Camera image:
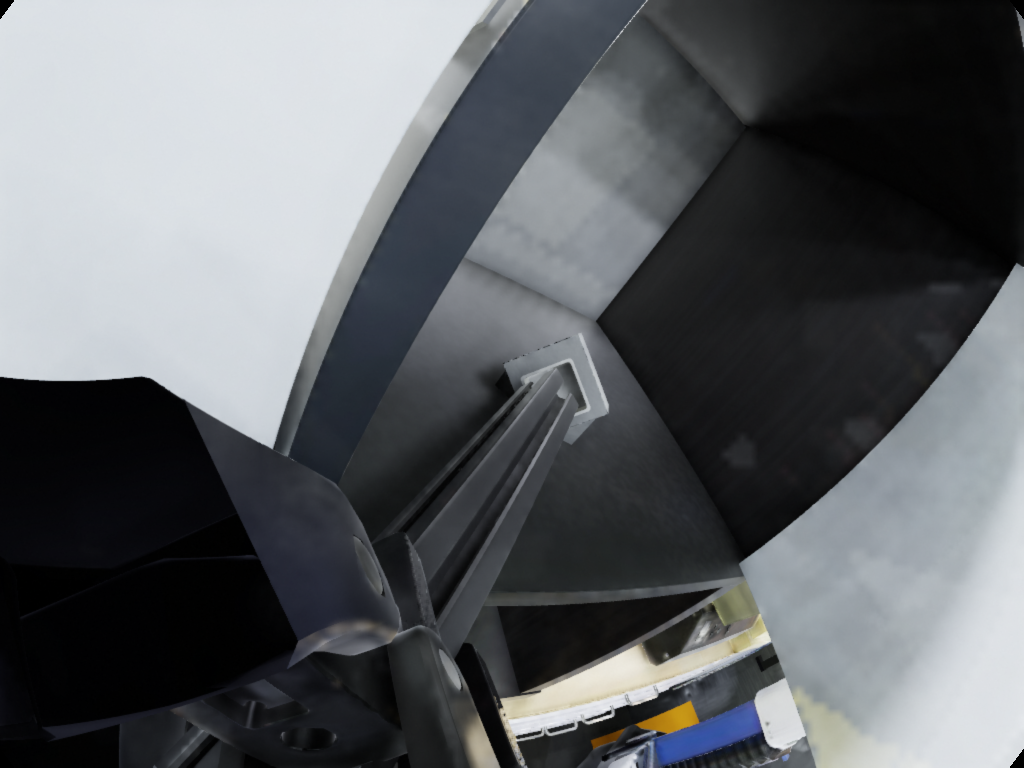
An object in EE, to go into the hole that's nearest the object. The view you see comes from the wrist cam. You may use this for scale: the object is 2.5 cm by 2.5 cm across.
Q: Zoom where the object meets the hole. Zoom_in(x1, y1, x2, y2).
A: zoom_in(490, 340, 640, 490)
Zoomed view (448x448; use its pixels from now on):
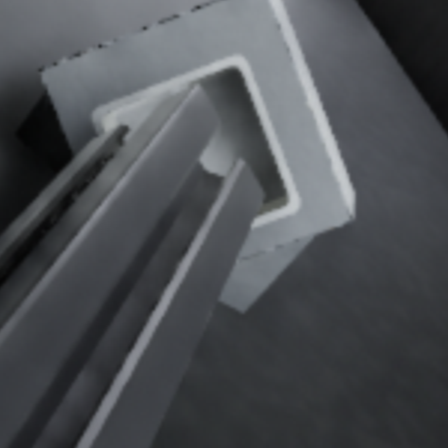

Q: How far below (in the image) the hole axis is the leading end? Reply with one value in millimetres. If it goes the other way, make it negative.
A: -0.2

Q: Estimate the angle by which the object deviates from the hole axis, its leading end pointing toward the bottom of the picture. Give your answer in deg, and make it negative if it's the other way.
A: -8.4

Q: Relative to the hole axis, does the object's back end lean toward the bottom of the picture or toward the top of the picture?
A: down

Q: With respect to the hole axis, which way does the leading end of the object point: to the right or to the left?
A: right

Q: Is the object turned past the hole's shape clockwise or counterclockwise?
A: counterclockwise
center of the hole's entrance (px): [195, 160]
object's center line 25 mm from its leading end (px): [144, 216]
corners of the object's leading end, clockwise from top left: [85, 143], [198, 81], [268, 198], [154, 256]
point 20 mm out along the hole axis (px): [181, 177]

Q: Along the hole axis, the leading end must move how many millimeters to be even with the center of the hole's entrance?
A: Can't tell exactly from nearly end-on: roughly 8 to 34 mm. A look from the side would settle it.
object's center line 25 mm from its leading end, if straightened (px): [154, 196]
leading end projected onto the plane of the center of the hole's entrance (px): [186, 158]
